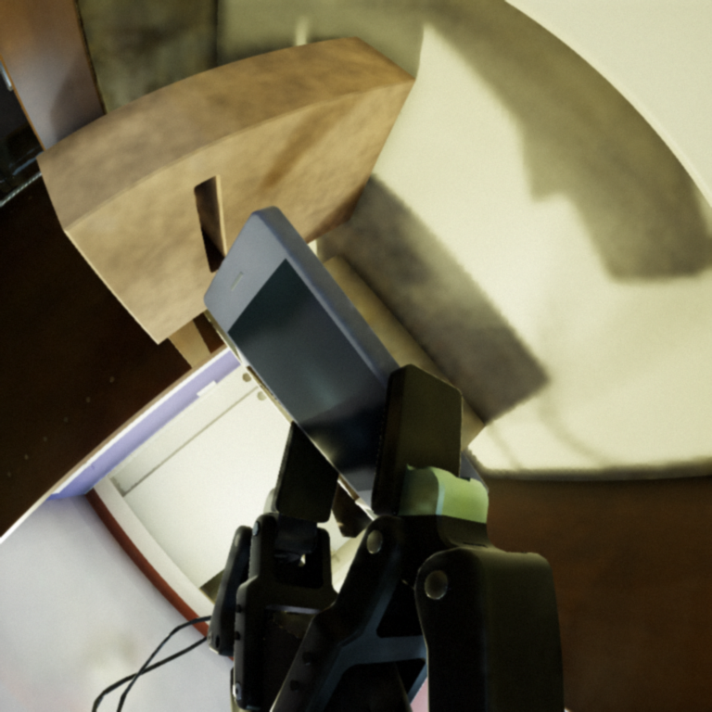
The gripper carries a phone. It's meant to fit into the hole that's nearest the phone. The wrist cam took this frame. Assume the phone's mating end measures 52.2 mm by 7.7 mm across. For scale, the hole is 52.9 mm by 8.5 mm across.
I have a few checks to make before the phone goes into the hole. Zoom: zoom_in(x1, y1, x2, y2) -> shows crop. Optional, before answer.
zoom_in(40, 80, 480, 520)
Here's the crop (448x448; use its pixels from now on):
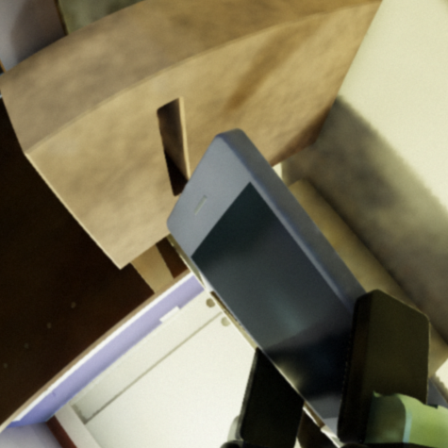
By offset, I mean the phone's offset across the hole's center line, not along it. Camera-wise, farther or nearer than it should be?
Nearer
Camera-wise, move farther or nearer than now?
Farther
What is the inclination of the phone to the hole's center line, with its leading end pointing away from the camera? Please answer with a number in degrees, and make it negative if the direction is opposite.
-9
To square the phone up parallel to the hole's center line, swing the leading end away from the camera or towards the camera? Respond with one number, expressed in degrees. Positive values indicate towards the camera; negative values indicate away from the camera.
-9
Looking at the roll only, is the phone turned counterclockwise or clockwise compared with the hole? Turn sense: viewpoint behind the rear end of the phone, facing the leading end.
Clockwise
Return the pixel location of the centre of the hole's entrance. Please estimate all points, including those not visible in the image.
(176,154)
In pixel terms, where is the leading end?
(193,179)
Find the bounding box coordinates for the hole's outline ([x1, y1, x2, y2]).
[155, 95, 191, 197]
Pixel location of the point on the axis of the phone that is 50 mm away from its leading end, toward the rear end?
(291,306)
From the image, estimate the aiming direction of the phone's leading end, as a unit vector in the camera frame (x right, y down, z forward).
[-0.60, -0.79, -0.13]
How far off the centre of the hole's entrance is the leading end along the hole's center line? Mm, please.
12.3 mm
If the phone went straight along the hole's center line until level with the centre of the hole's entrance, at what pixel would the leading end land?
(173,152)
